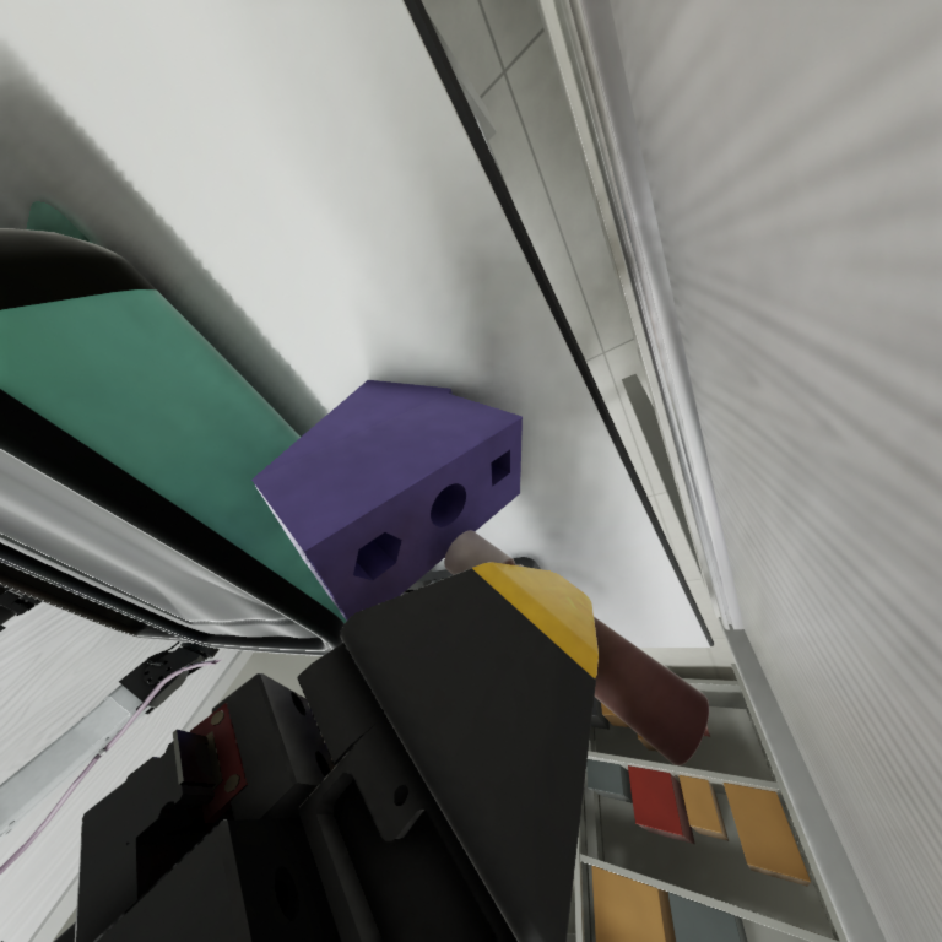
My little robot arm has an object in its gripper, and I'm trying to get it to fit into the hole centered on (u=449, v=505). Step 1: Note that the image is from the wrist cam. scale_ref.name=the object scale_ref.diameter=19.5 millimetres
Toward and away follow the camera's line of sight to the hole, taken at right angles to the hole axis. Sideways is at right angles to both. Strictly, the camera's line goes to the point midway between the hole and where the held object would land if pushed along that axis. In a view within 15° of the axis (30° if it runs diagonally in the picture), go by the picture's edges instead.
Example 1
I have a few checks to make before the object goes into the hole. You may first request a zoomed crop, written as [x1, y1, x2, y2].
[360, 470, 540, 650]
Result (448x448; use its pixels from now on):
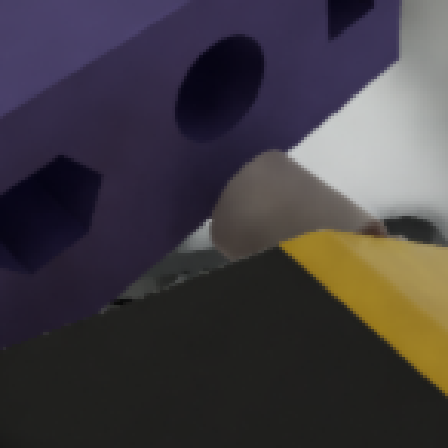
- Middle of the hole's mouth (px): (222, 89)
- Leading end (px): (247, 197)
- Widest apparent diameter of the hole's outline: 120 px
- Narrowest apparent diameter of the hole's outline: 71 px
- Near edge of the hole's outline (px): (192, 65)
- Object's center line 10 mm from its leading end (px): (291, 231)
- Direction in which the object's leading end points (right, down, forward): [-0.73, -0.42, 0.54]
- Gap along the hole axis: 9 mm
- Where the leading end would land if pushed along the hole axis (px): (213, 171)
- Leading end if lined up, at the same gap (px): (259, 113)
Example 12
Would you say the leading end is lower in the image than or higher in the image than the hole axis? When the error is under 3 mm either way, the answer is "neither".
Lower
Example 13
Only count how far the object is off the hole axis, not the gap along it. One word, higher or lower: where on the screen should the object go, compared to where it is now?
higher
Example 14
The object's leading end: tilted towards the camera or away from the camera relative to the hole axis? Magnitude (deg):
4.3° towards
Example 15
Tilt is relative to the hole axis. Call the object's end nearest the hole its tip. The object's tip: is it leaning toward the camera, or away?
toward
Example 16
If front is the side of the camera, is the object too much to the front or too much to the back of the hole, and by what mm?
Too much to the back, 12 mm.
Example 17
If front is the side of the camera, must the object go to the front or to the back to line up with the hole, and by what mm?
To the front, 12 mm.
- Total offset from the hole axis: 17 mm
